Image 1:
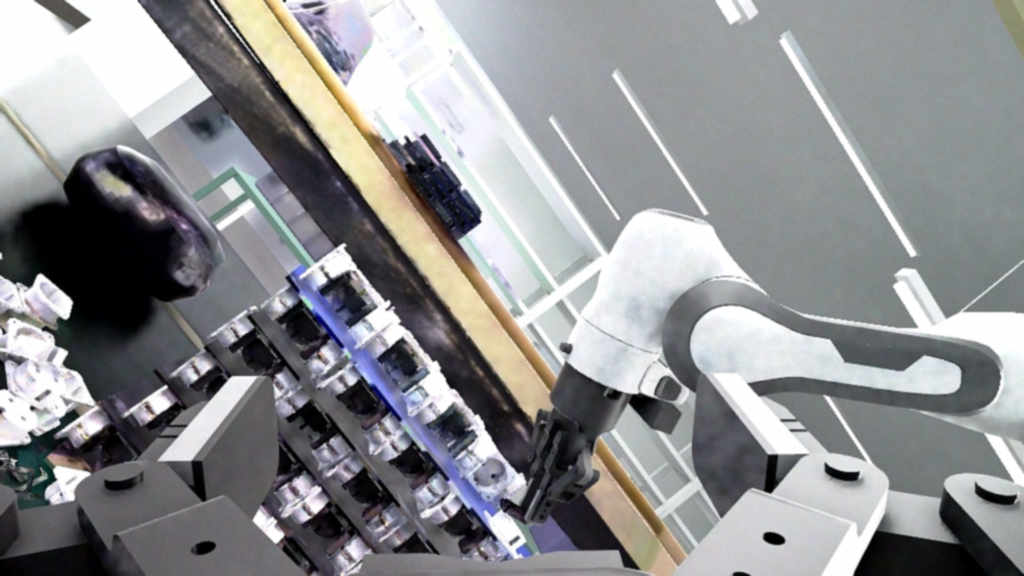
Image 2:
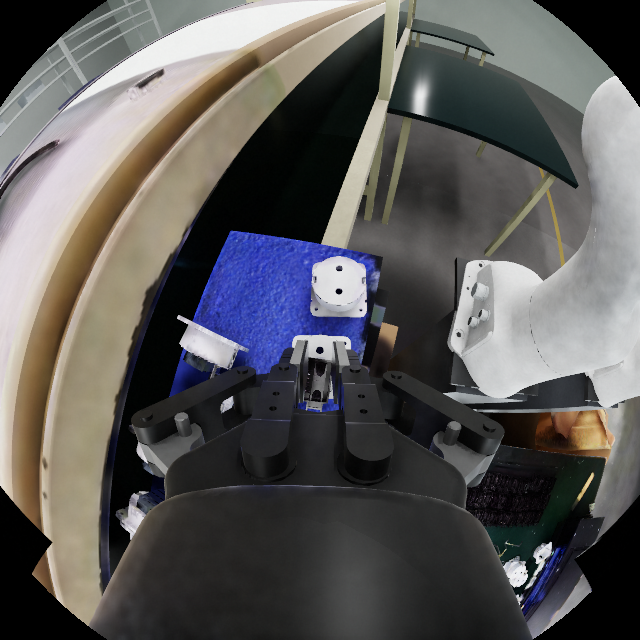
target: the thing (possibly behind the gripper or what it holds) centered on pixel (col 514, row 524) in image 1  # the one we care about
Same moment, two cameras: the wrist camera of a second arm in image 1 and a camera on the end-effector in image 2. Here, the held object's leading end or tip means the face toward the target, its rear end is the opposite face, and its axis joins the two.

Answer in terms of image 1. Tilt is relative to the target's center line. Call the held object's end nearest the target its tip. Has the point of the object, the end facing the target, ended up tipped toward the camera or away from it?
Away from it
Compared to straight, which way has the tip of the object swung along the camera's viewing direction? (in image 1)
Away from the camera
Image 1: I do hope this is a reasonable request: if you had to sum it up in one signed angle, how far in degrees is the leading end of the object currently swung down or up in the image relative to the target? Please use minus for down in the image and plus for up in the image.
-13°
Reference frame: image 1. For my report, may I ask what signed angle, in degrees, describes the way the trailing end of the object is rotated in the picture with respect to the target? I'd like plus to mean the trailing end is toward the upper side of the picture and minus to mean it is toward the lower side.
+13°
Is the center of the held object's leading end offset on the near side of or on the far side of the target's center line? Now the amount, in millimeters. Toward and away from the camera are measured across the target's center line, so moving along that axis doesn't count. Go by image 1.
near side, 7.3 mm
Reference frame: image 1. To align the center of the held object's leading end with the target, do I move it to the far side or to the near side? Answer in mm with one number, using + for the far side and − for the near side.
7.3
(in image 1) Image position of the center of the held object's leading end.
(512, 513)
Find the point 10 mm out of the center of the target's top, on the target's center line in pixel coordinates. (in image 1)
(521, 519)
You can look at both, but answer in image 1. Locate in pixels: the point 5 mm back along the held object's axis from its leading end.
(515, 509)
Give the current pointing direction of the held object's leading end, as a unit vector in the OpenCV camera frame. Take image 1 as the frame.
[-0.60, 0.79, 0.09]
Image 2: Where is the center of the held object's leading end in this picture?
(317, 381)
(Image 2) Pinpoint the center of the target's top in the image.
(319, 363)
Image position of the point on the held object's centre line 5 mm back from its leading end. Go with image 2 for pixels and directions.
(316, 383)
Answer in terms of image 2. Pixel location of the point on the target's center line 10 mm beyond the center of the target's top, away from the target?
(318, 361)
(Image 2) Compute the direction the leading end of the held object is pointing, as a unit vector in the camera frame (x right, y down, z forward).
[0.01, -0.03, 1.00]
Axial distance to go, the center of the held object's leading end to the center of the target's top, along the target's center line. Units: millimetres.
6.3 mm
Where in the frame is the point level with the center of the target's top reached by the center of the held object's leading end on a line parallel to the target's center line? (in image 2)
(317, 382)
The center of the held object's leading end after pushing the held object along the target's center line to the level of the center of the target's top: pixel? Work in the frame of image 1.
(507, 517)
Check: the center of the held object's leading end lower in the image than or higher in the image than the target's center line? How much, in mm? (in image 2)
lower, 12.6 mm
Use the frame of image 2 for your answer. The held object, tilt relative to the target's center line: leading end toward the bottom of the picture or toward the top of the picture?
up
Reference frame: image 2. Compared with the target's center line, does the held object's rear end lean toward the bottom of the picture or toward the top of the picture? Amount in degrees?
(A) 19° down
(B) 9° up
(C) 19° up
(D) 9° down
A
